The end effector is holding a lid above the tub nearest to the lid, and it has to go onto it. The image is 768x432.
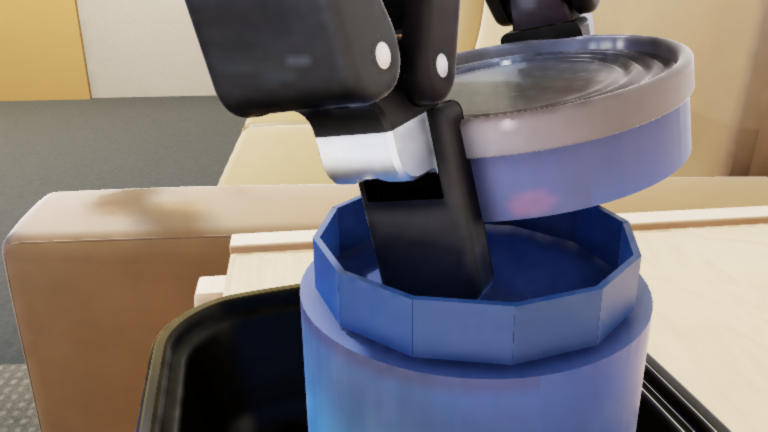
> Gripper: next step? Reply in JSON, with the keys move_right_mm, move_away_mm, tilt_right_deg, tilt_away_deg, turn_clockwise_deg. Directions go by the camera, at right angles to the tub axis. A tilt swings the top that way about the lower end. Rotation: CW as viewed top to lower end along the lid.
{"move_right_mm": -8.4, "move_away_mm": -21.7, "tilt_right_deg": 10, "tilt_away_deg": 1, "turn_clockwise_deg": 0}
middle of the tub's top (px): (474, 228)
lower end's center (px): (517, 158)
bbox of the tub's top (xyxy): [315, 177, 638, 304]
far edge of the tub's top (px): (480, 177)
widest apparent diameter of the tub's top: 323 px
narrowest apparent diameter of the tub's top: 127 px
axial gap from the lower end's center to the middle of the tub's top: 8.8 mm
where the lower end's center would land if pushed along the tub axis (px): (515, 194)
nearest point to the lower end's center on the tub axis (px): (476, 188)
